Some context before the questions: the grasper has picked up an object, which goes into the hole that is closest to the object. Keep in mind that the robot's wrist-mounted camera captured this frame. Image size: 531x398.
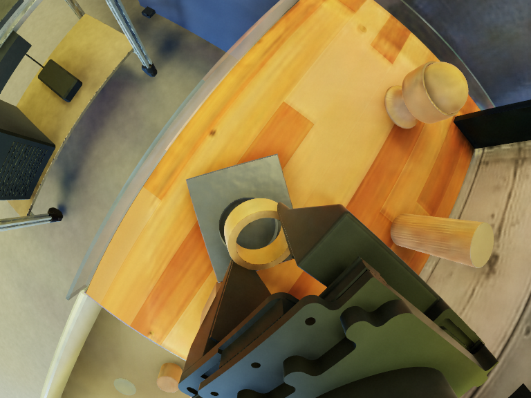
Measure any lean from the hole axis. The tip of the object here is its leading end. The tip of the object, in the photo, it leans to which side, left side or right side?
left
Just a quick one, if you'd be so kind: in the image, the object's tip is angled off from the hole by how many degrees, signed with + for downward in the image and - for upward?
-23°
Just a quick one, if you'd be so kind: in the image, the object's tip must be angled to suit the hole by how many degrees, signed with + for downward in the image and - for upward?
+23°
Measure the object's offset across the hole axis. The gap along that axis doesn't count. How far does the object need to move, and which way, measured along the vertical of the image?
2.0 mm toward the bottom
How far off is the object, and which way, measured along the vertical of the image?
2.0 mm toward the top
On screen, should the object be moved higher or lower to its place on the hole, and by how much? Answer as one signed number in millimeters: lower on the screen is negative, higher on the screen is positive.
-2.0 mm
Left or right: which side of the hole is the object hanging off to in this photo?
right
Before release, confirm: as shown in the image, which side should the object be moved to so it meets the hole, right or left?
Left
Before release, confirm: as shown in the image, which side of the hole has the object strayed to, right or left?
Right
